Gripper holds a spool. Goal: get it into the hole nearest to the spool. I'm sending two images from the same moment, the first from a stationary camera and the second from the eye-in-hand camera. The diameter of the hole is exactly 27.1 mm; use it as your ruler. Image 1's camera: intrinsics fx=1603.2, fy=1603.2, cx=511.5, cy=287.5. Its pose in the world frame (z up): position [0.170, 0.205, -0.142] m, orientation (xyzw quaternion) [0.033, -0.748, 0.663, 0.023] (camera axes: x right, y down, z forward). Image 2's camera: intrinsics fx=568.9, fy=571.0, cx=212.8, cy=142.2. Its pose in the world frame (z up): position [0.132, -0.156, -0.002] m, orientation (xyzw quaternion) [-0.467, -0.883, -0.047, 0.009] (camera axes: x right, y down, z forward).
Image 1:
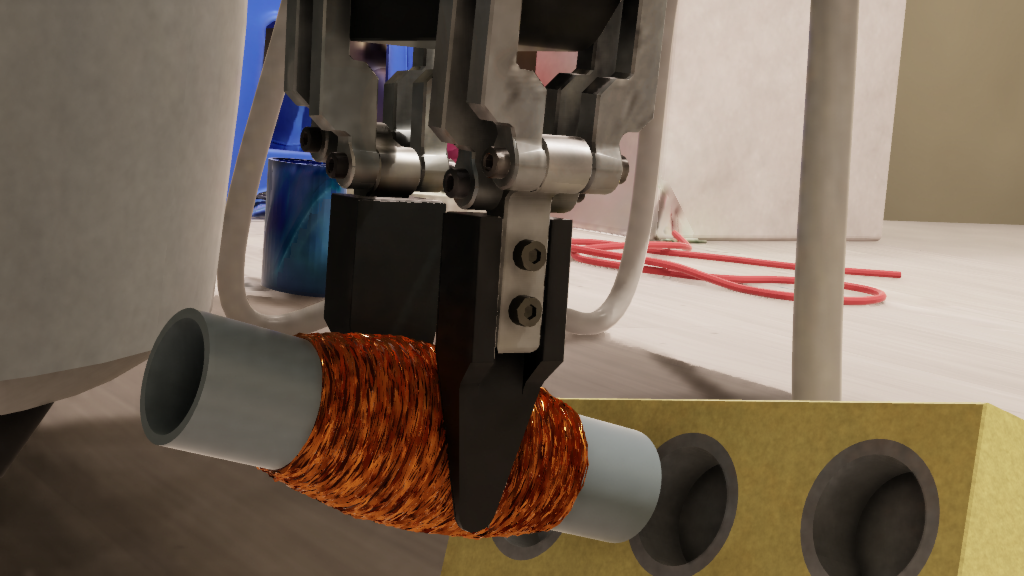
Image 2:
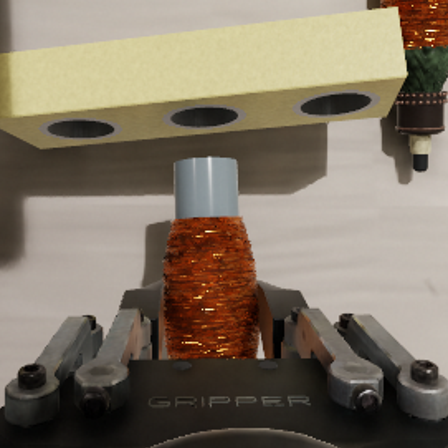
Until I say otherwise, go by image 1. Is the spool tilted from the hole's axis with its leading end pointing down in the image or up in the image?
up

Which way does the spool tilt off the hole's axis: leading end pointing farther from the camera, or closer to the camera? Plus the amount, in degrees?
1 deg closer

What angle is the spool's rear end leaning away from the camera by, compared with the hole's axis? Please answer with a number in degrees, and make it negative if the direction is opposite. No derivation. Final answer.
1

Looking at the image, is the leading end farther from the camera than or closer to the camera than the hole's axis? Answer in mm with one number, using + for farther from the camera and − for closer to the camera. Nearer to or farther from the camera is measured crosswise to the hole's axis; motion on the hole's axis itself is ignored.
0.6
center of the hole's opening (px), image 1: (680, 505)
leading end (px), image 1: (621, 485)
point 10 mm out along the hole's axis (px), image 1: (649, 495)
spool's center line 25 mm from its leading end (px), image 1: (532, 464)
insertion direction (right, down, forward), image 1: [0.74, 0.31, 0.59]
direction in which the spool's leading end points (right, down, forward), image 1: [0.77, 0.25, 0.58]
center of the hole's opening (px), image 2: (204, 117)
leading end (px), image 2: (205, 162)
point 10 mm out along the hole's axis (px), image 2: (205, 141)
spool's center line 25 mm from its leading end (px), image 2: (207, 226)
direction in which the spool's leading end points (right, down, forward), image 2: [-0.04, -0.98, 0.18]
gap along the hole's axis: 18.2 mm
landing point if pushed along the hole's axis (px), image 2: (202, 117)
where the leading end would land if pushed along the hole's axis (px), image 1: (678, 505)

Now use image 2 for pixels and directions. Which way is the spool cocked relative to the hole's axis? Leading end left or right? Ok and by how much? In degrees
1 deg right
